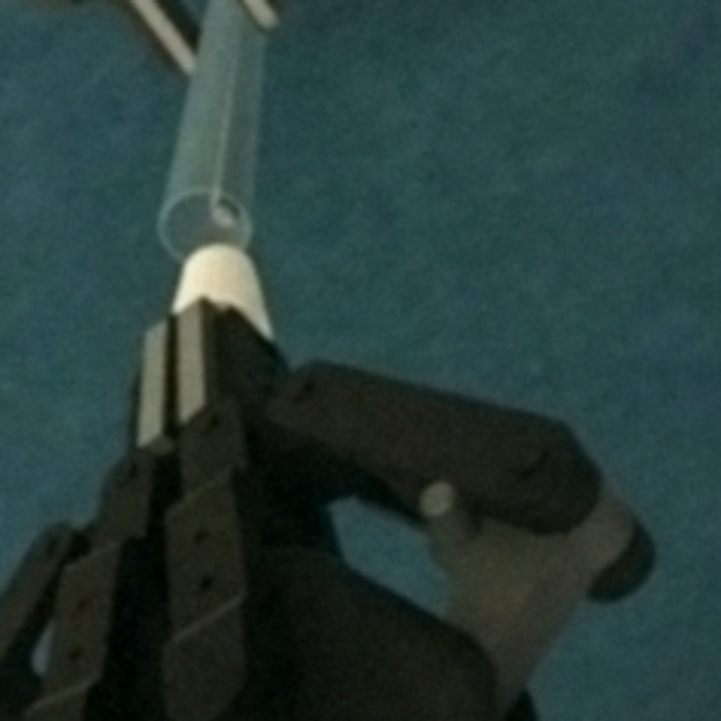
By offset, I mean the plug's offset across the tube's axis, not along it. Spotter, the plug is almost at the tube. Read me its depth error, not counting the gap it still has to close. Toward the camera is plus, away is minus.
-3.3 mm

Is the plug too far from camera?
Yes

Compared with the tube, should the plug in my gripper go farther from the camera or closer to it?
It should go closer to the camera.

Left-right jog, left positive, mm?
4.6 mm

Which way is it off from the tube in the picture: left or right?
Right
